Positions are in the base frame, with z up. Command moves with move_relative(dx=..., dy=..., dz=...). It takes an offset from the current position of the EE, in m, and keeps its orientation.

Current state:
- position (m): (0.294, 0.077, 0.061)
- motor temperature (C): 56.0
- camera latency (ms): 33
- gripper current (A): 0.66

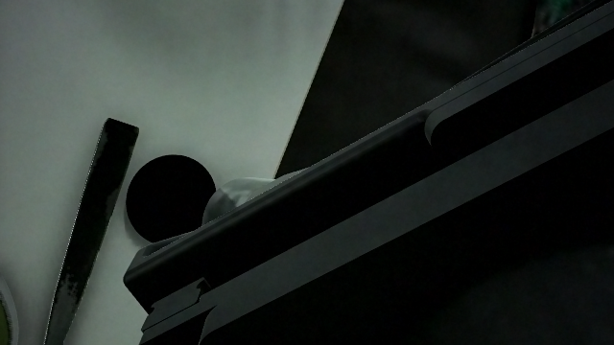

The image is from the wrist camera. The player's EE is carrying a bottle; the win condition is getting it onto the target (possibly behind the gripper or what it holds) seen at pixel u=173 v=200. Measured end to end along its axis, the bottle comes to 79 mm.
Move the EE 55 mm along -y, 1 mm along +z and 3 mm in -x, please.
move_relative(dx=-0.003, dy=-0.055, dz=0.001)
